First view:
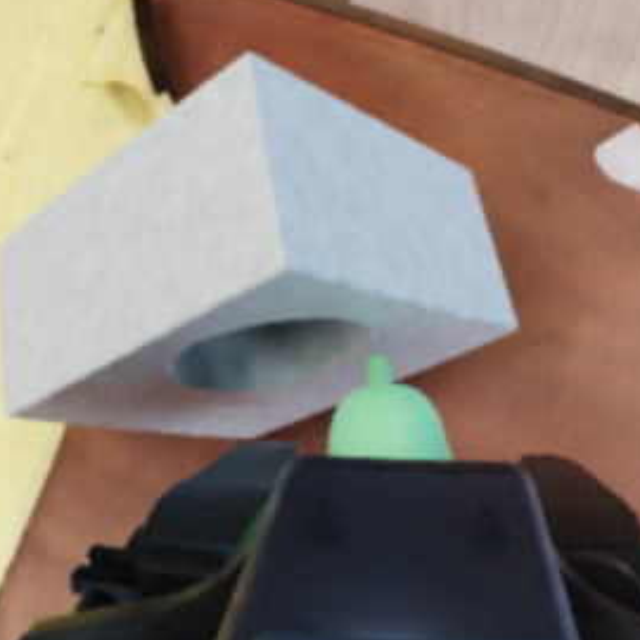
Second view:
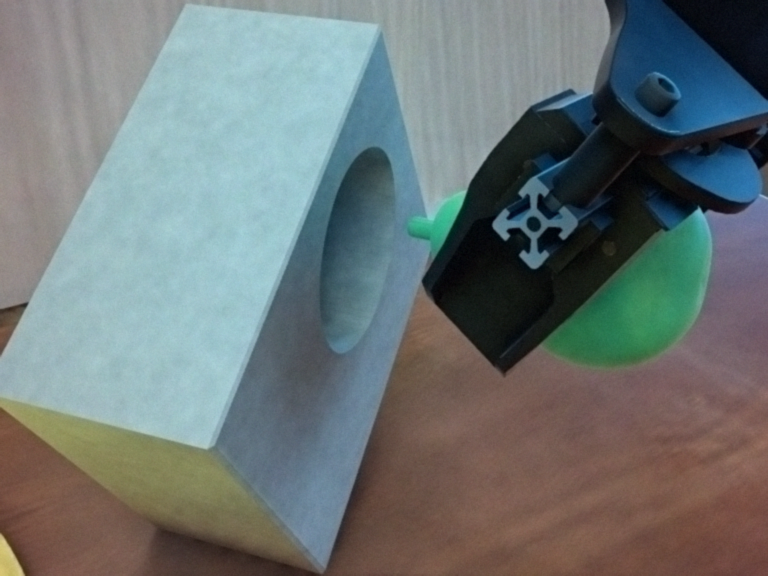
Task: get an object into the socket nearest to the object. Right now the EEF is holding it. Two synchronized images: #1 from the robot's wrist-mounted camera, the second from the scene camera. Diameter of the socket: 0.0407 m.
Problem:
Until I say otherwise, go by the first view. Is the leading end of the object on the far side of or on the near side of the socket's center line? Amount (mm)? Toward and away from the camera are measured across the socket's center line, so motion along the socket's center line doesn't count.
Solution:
1.3 mm to the far side
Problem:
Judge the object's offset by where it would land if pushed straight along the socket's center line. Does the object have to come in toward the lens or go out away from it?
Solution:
in
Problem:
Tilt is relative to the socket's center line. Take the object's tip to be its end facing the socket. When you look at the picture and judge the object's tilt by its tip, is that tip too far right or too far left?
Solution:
The tip is too far right.
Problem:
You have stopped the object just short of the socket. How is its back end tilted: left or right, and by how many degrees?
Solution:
Left, 7.0°
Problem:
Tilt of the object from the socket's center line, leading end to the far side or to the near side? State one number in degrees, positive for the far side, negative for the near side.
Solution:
1.5
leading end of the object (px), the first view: (377, 356)
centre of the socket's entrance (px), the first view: (273, 358)
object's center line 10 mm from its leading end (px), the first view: (382, 406)
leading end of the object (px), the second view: (409, 226)
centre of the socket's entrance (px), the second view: (360, 250)
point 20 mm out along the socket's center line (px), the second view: (459, 267)
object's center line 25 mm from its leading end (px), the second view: (522, 247)
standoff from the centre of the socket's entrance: 3.6 mm
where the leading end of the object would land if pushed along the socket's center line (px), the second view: (393, 223)
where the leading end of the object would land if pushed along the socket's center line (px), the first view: (373, 339)
